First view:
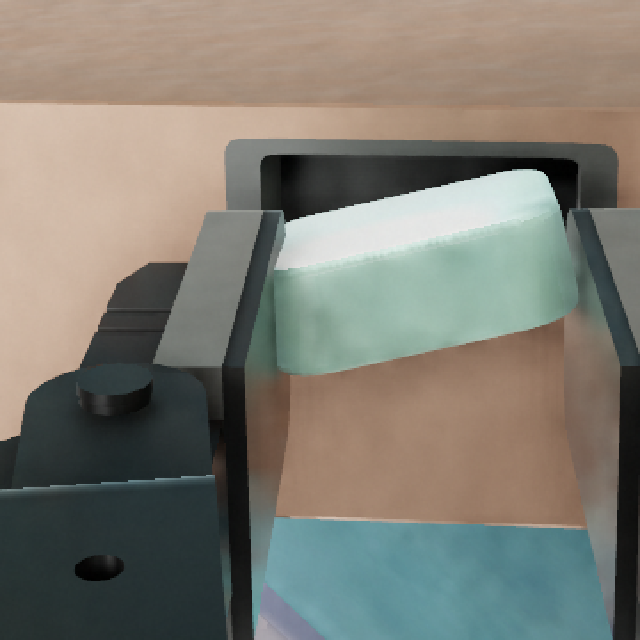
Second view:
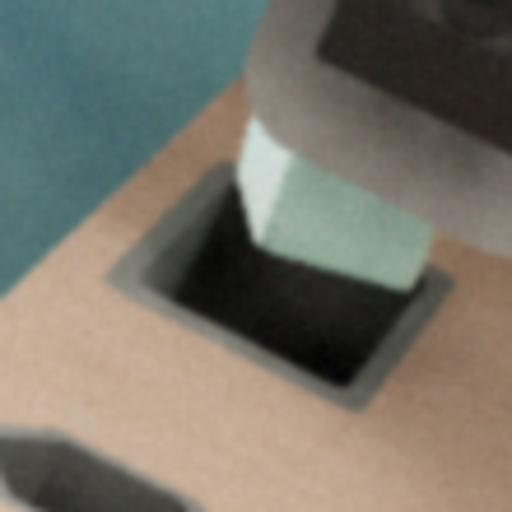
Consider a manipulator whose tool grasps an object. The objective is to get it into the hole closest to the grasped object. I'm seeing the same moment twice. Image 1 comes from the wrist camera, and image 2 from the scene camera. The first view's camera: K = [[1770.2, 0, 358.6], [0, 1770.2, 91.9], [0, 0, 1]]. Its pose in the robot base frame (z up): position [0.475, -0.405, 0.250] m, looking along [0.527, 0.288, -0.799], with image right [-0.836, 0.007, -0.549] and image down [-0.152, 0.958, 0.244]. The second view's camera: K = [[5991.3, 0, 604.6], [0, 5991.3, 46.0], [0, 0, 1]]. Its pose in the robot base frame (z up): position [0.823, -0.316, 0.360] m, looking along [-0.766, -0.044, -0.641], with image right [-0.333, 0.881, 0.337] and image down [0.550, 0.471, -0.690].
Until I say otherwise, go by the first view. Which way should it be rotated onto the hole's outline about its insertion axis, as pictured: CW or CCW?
CW
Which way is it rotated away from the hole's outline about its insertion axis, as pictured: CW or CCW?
CCW
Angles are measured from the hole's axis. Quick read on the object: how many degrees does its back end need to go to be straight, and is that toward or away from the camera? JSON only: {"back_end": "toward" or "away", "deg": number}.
{"back_end": "away", "deg": 10}
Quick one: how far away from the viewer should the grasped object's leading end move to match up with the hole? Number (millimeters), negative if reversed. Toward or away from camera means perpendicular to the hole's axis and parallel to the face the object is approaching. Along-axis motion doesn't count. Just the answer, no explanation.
-0.6
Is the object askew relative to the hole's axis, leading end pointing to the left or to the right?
Left
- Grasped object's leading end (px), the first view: (415, 243)
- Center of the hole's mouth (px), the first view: (419, 223)
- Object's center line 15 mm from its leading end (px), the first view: (415, 277)
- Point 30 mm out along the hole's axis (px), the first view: (394, 351)
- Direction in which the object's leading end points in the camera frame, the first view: [0.03, -0.11, 0.99]
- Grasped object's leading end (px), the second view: (322, 229)
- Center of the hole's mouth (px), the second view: (287, 280)
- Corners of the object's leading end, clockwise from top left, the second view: (235, 165), (382, 207), (415, 297), (257, 253)
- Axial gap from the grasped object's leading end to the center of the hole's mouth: 3.8 mm
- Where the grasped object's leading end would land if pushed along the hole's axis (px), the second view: (294, 284)
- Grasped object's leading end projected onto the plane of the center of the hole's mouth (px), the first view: (418, 229)
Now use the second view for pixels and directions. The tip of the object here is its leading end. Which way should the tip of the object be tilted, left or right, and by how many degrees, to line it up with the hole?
Left, 9 degrees
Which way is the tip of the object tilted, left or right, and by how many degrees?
Right, 9 degrees
